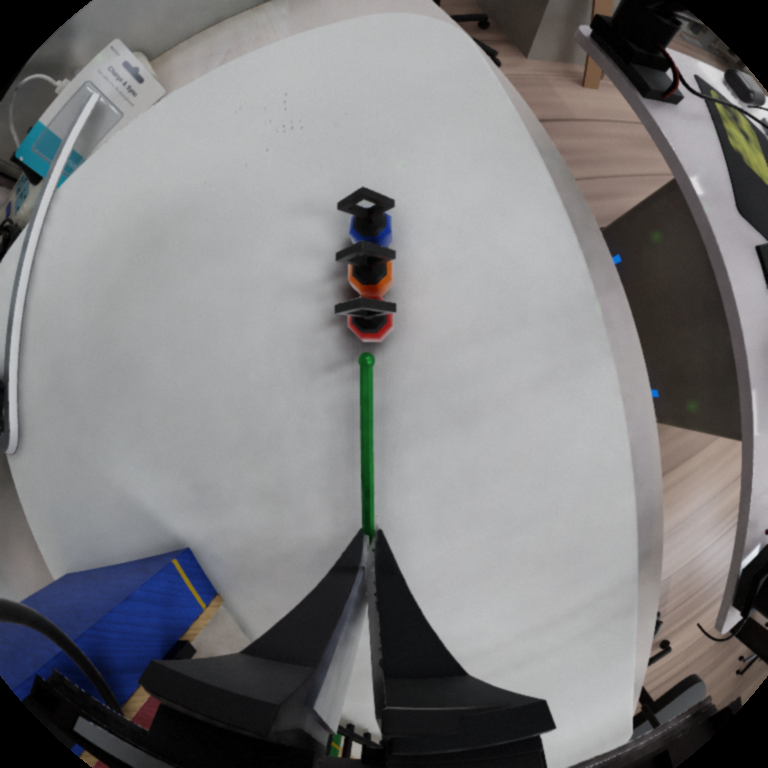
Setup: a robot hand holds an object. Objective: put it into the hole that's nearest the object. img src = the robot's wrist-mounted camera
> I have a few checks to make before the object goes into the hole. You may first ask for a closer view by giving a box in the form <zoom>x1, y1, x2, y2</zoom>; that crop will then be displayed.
<zoom>260, 240, 490, 470</zoom>
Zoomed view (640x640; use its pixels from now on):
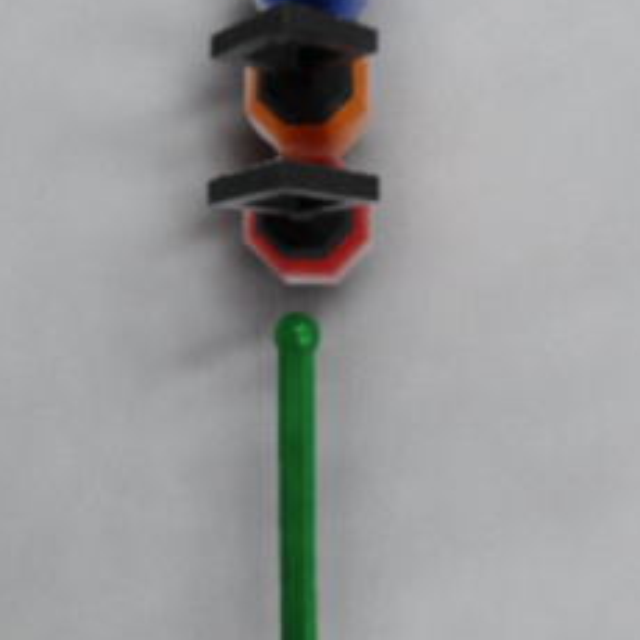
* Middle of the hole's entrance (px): [293, 54]
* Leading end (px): [296, 311]
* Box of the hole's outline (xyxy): [240, 36, 346, 71]
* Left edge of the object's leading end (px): [274, 311]
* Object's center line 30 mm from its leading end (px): [298, 579]
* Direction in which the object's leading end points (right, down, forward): [-0.01, -1.00, 0.02]
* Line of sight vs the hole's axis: 71°
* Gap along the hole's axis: 28.9 mm
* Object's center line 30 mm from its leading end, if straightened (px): [299, 576]
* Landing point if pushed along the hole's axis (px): [296, 63]
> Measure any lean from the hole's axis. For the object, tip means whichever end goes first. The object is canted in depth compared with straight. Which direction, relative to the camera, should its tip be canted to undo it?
Toward the camera
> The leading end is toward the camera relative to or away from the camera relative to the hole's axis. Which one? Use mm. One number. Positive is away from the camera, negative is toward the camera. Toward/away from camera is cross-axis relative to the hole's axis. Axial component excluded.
3.1
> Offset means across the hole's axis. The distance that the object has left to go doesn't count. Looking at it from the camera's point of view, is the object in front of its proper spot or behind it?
behind
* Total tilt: 3°
